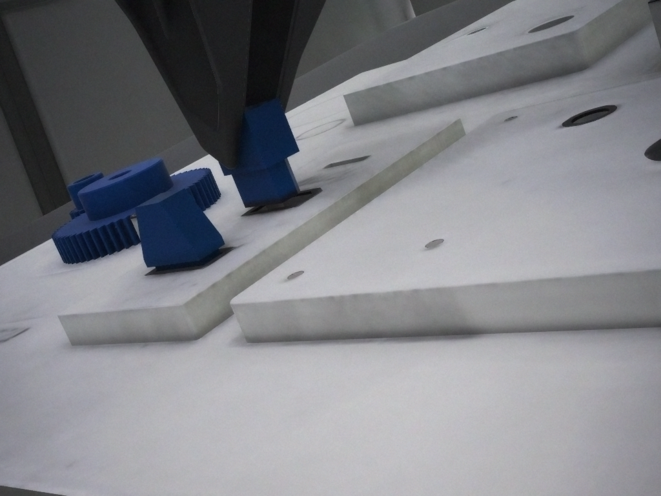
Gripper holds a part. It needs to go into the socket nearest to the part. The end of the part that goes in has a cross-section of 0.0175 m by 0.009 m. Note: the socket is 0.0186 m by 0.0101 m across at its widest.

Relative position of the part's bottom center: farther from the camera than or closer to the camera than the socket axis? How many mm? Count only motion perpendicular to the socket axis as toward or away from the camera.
1.8 mm closer
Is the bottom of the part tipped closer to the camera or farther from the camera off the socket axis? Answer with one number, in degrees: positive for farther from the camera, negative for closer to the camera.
-1
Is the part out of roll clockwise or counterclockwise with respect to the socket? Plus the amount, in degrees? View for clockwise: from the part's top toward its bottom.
10° clockwise
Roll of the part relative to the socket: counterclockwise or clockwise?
clockwise
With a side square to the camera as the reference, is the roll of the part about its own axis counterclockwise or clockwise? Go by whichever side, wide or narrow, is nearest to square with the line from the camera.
counterclockwise
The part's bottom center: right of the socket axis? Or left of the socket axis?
left
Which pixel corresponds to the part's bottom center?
[275, 198]
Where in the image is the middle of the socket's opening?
[284, 201]
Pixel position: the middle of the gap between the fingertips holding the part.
[235, 148]
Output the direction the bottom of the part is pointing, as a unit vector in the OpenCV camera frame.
[0.36, 0.90, 0.23]
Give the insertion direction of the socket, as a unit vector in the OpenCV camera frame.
[0.36, 0.90, 0.25]
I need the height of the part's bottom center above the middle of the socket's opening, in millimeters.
1.8
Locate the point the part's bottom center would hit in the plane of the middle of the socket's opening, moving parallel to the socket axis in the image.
[278, 205]
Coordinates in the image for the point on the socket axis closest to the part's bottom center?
[281, 195]
